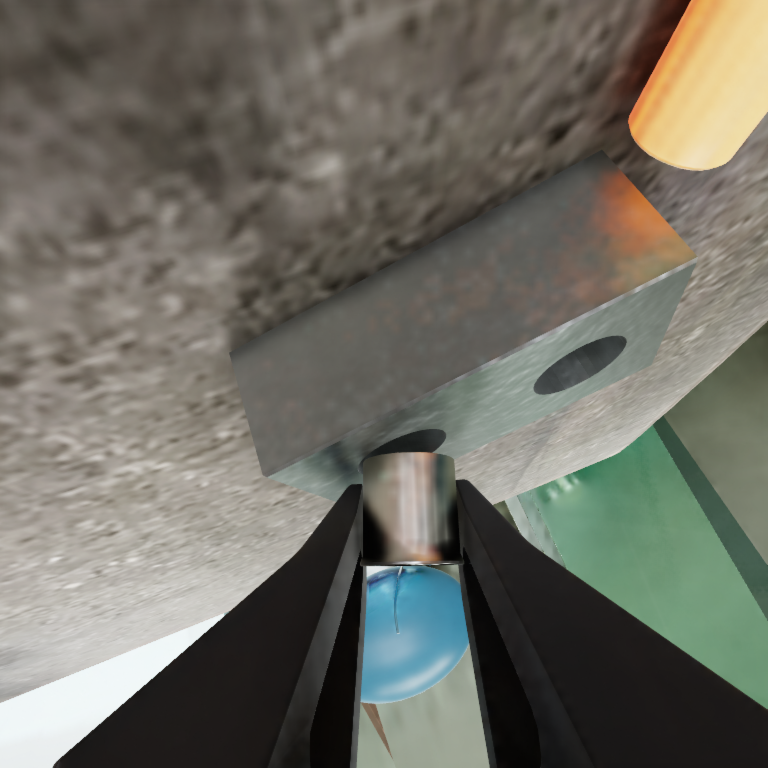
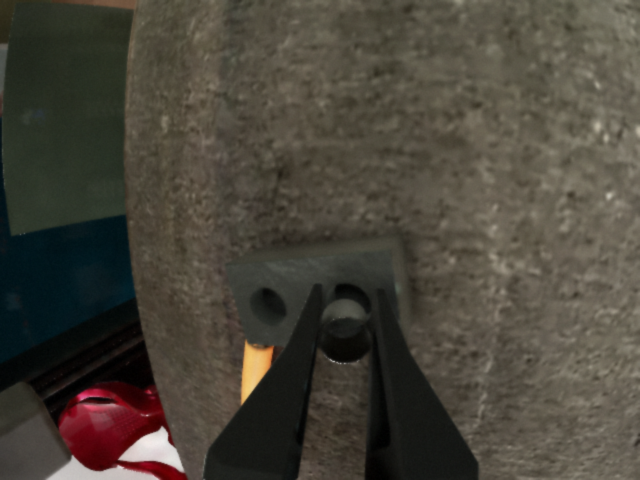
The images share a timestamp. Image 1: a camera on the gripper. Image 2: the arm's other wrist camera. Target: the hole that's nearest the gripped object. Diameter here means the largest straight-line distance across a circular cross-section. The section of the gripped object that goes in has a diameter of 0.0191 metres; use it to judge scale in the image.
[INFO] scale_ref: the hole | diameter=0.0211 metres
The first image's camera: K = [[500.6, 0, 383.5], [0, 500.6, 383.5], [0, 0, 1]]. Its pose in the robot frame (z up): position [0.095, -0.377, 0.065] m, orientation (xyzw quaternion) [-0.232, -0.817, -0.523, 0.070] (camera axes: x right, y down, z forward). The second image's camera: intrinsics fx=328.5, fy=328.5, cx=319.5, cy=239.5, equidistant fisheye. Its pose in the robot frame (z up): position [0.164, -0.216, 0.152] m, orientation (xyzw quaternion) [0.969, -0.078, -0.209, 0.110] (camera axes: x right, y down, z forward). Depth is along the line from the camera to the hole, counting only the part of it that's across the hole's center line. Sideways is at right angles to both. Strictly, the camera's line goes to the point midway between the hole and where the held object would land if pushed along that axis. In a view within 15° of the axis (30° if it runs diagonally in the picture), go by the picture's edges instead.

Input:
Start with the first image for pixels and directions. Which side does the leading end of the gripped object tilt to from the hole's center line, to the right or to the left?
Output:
Right
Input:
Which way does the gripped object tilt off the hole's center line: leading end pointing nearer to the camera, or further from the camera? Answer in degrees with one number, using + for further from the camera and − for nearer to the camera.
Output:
-5
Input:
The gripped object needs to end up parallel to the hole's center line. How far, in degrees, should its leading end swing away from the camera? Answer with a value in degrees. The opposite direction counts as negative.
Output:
5
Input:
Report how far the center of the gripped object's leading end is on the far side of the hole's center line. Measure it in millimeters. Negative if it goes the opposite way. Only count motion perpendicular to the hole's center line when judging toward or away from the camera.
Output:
-5
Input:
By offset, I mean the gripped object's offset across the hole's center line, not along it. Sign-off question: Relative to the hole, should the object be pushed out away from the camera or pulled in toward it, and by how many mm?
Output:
Out away from the camera, 5 mm
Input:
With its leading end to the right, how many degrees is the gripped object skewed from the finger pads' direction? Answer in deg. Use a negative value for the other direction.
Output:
1
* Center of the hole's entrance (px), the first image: (402,453)
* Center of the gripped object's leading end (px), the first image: (408,461)
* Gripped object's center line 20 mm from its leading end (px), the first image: (411,563)
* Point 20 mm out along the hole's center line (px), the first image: (439,540)
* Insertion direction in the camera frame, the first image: [-0.36, -0.82, 0.44]
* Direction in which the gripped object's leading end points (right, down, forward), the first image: [-0.02, -0.94, 0.35]
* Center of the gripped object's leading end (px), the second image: (344,319)
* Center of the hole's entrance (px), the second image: (347,306)
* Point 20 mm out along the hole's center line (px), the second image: (331,327)
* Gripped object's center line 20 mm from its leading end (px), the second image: (345,340)
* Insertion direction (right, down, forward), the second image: [0.39, -0.25, 0.89]
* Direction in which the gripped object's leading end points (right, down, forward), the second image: [0.04, -0.17, 0.98]
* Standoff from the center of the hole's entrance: 4 mm
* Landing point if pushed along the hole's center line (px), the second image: (347,315)
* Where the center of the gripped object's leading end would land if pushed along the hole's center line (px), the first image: (401,446)
